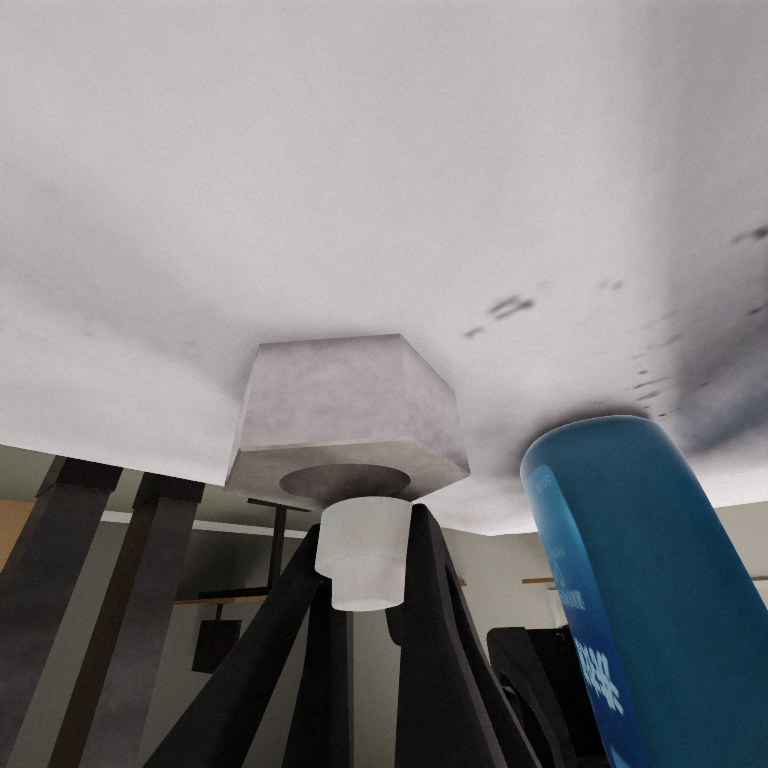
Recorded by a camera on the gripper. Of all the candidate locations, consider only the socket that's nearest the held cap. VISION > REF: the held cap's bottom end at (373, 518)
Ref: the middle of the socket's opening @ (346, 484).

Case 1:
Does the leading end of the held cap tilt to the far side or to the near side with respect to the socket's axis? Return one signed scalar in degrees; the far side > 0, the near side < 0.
10
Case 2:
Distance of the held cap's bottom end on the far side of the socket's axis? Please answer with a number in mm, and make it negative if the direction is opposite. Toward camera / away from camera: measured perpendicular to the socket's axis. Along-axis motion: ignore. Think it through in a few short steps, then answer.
Leading end at (373, 518), socket at (346, 484)
Gap along the axis ≈ 4.7 mm
Pushed straight in, it lands at (373, 502)
Its miss has a component of 18.5 px to the far side
Scale that way ≈ 0.86 px/mm
Offset = 18.5 / 0.86 = 21.5 mm
=> 21.5
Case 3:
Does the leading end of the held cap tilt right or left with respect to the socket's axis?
Right
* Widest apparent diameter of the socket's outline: 132 px
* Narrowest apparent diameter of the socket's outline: 36 px
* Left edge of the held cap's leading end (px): (321, 518)
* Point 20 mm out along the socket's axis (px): (345, 574)
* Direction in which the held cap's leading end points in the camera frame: [-0.02, -0.73, 0.68]
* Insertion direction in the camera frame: [-0.05, -0.85, 0.53]
